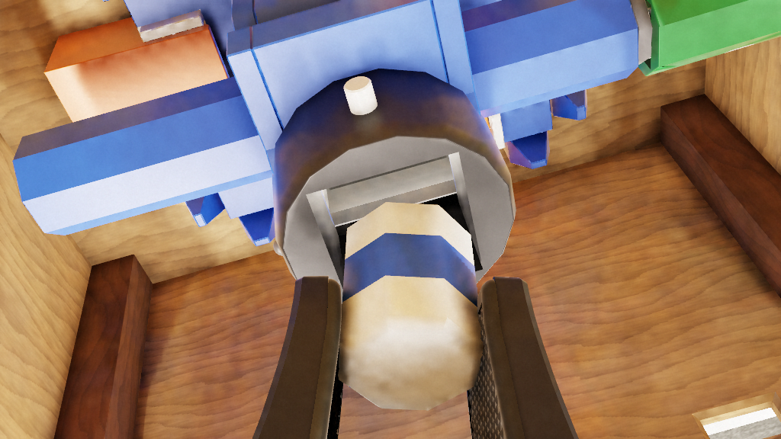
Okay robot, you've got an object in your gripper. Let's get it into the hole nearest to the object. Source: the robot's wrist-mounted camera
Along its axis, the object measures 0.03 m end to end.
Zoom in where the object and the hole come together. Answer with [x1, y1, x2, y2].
[190, 19, 610, 439]
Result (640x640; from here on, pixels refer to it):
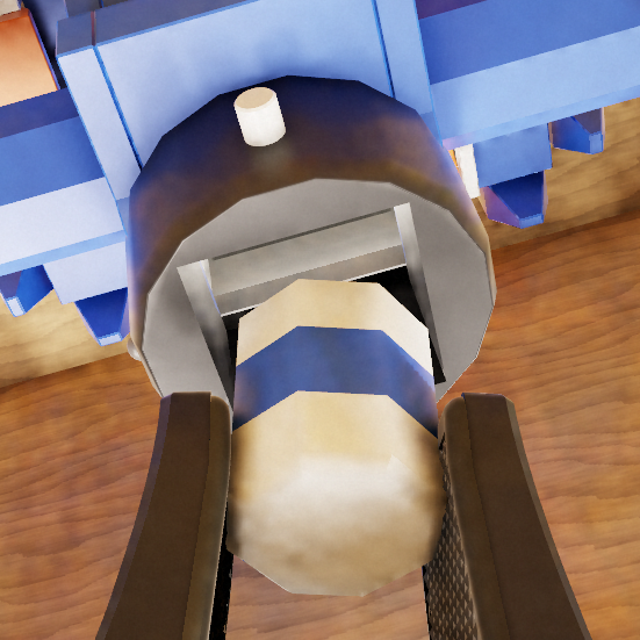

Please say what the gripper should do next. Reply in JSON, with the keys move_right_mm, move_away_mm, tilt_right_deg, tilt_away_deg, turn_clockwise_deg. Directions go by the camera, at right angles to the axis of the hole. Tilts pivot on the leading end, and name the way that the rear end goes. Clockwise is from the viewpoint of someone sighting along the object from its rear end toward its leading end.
{"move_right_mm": -0.8, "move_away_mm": 1.6, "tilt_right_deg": 9, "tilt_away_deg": 1, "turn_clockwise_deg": 0}

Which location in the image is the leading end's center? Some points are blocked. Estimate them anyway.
(330, 341)

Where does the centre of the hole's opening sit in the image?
(320, 328)

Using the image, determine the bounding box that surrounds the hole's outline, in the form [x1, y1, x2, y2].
[175, 201, 447, 438]

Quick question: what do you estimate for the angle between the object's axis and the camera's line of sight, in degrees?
42°

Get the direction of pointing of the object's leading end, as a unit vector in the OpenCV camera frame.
[0.00, -0.64, 0.76]

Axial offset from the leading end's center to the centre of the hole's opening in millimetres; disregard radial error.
4.6 mm

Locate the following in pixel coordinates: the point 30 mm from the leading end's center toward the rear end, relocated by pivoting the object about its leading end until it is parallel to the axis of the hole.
(380, 535)

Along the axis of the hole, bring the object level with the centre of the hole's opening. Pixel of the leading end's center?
(324, 317)

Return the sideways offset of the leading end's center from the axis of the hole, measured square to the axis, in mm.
1.8 mm
